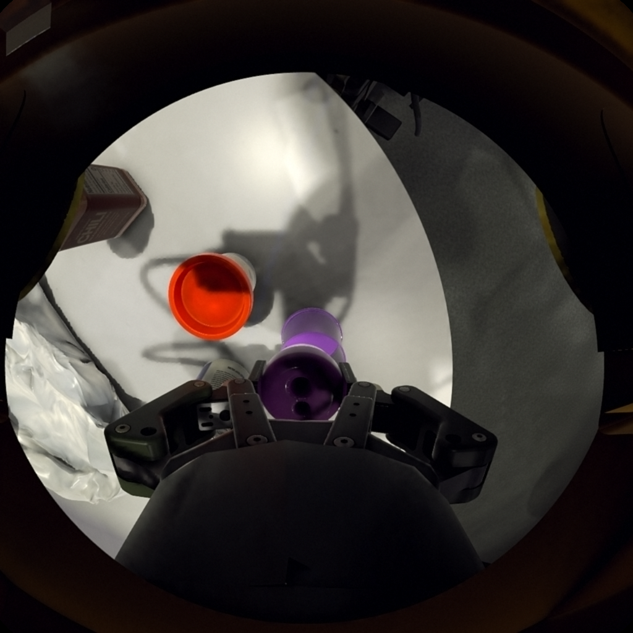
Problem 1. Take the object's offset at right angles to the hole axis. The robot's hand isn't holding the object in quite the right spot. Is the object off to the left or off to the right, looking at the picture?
It's off to the left.
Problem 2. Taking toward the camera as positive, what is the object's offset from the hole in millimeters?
-1.5 mm
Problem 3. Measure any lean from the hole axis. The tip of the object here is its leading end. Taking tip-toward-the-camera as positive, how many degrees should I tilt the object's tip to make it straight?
7 degrees
